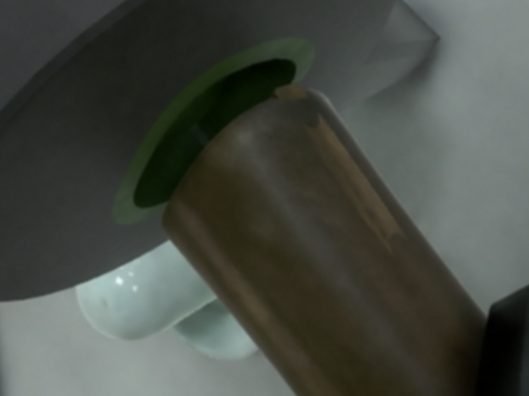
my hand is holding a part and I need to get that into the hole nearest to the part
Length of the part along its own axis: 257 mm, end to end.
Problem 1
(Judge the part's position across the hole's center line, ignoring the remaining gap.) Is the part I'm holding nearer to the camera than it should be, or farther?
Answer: It's nearer than it should be.
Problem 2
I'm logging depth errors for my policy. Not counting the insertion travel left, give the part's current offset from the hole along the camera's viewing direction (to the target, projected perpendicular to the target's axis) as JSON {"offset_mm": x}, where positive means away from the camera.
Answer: {"offset_mm": -3}
